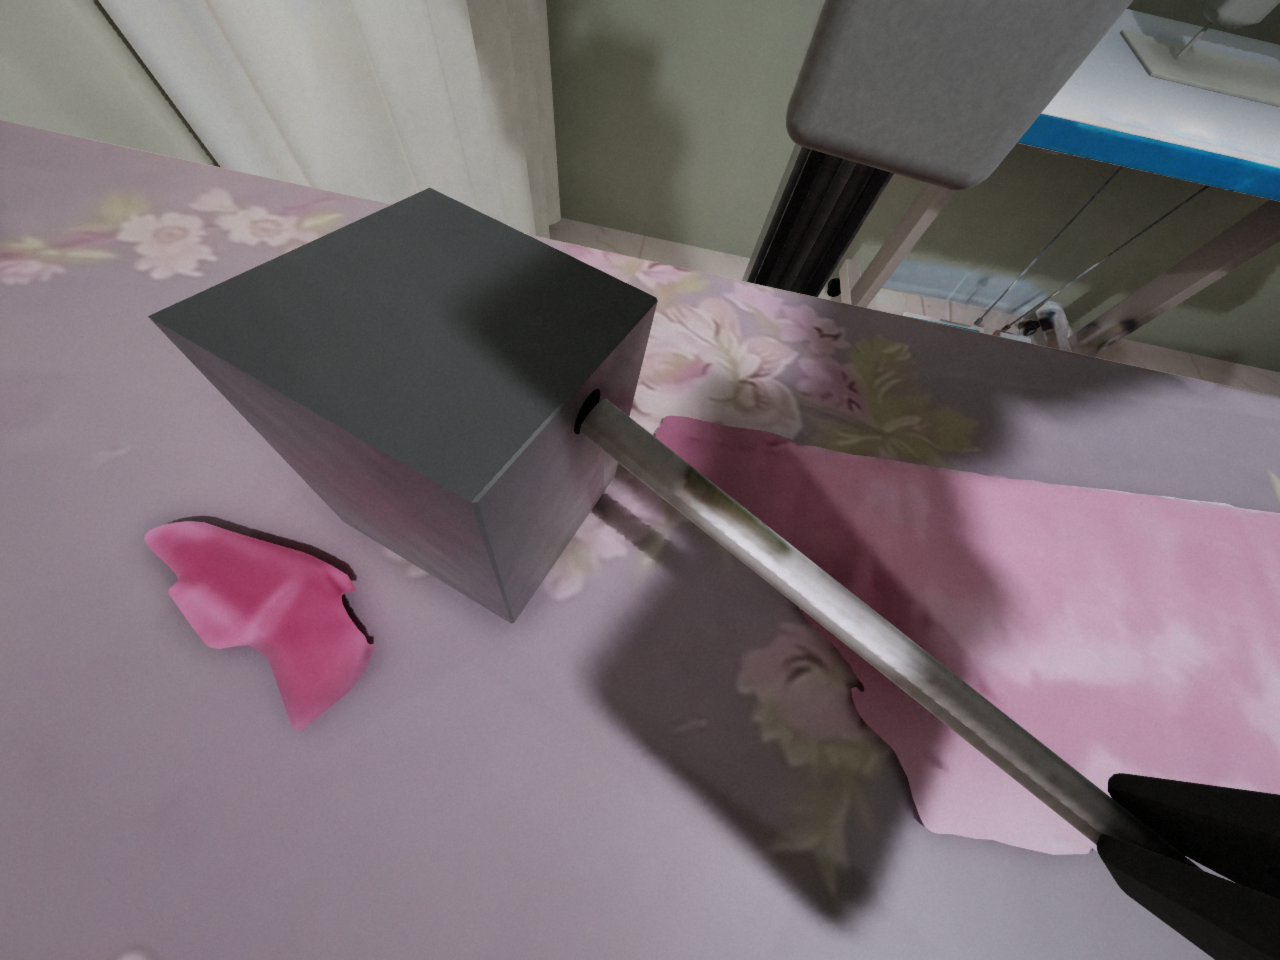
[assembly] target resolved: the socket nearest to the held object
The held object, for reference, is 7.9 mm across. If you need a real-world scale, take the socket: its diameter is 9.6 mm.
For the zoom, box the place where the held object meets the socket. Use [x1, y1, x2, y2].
[530, 340, 710, 520]
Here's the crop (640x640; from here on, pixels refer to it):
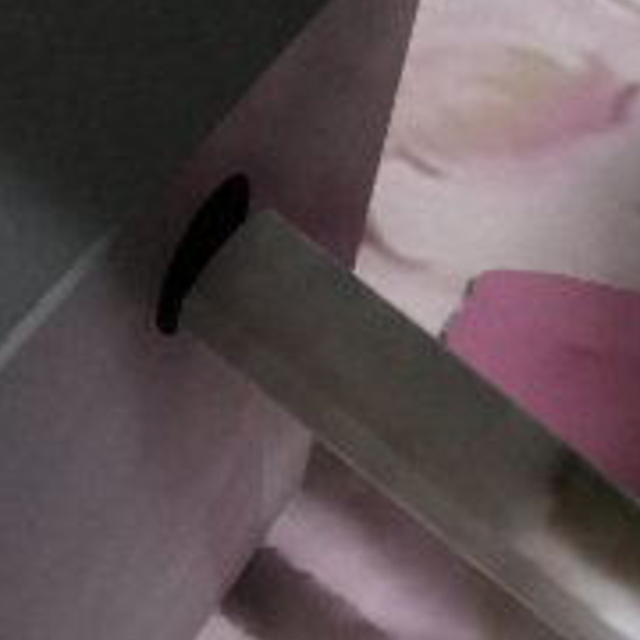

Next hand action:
Tilt the held object's back end 10 degrees toward the top of the picture and 2 degrees to the near side, pivoting on its leading end. Shift the held object 2.0 mm to the far side. Then push it straight in.
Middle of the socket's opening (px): (204, 255)
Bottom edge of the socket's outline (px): (163, 335)
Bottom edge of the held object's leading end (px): (179, 328)
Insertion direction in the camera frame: [-0.87, -0.47, 0.11]
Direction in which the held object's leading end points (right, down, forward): [-0.78, -0.62, 0.05]
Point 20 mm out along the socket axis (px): (533, 429)
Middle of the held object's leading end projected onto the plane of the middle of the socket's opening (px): (194, 251)
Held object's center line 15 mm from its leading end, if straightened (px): (477, 401)
